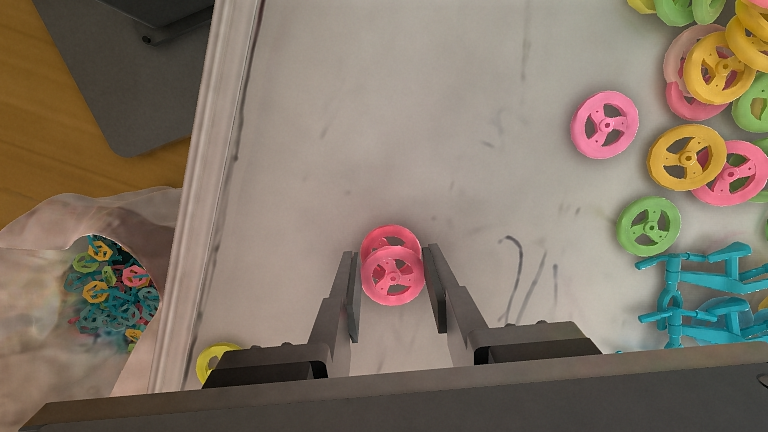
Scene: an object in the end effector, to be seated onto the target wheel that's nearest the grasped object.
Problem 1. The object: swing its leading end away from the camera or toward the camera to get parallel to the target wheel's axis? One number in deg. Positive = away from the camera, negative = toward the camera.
8
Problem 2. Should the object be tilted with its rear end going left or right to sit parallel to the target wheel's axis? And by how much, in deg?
Left, 1°
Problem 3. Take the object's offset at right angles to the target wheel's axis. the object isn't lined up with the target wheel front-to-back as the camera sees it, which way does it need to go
forward, toward the camera
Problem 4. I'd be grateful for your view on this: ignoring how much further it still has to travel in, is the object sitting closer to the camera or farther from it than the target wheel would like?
farther
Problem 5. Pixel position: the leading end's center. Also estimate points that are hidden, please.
(392, 273)
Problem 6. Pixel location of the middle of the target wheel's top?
(390, 255)
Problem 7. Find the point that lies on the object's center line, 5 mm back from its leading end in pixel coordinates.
(393, 278)
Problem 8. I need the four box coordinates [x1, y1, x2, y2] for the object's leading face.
[360, 244, 424, 300]
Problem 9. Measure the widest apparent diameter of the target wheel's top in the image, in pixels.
60 px
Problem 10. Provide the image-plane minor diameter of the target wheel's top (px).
57 px
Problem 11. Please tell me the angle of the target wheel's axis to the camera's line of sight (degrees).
19°
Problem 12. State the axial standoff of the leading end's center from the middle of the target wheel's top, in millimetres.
10.7 mm
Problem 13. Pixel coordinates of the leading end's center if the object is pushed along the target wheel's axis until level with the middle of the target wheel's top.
(392, 265)
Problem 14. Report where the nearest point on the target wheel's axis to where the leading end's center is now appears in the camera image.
(391, 263)
